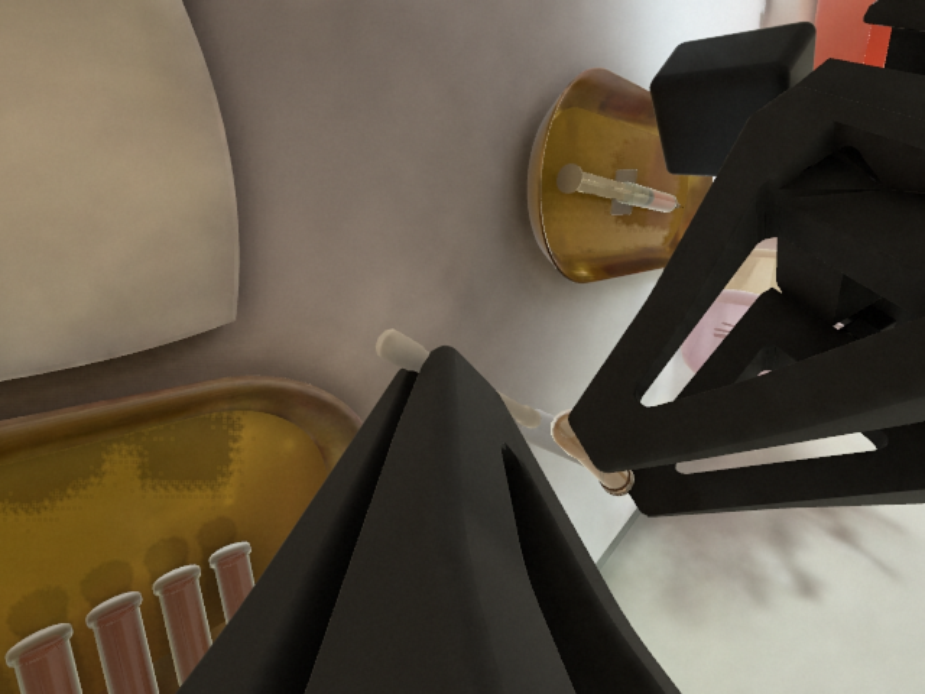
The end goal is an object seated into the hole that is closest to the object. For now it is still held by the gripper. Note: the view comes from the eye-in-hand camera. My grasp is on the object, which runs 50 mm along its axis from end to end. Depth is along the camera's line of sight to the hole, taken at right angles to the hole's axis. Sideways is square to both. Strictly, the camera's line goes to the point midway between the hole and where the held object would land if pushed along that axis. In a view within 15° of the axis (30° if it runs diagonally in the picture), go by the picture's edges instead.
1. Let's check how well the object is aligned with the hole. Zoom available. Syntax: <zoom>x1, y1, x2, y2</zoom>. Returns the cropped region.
<zoom>480, 340, 630, 490</zoom>
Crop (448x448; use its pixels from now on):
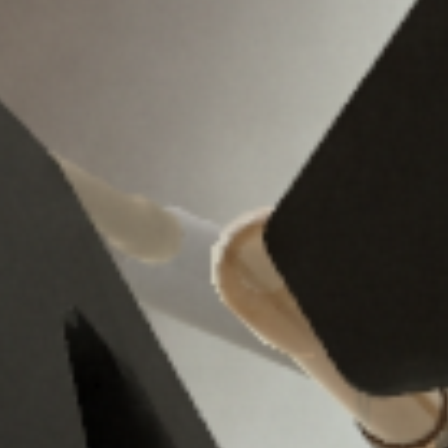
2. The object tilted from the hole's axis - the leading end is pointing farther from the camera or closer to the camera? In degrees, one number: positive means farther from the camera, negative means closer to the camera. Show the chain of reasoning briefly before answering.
If it were straight, the object would be seen about 35° from end-on
It's seen about 22° from end-on
Its rear end leans 35 - 22 = 13° closer to the camera, so its leading end points farther from the camera
=> 13
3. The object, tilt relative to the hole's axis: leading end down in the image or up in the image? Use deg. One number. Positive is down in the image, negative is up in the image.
-5
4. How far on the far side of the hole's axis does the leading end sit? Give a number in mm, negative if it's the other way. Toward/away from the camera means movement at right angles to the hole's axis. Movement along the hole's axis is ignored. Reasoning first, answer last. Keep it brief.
Leading end at (157, 236), hole at (267, 262)
Gap along the axis ≈ 10.0 mm
Pushed straight in, it lands at (214, 286)
Its miss has a component of 23.7 px farther from the camera
Scale that way ≈ 11.65 px/mm
Offset = 23.7 / 11.65 = 2.0 mm
=> 2.0
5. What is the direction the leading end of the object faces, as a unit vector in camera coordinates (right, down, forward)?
[0.48, 0.32, 0.82]
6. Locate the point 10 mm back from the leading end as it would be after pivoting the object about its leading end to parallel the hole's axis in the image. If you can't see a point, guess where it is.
(90, 179)
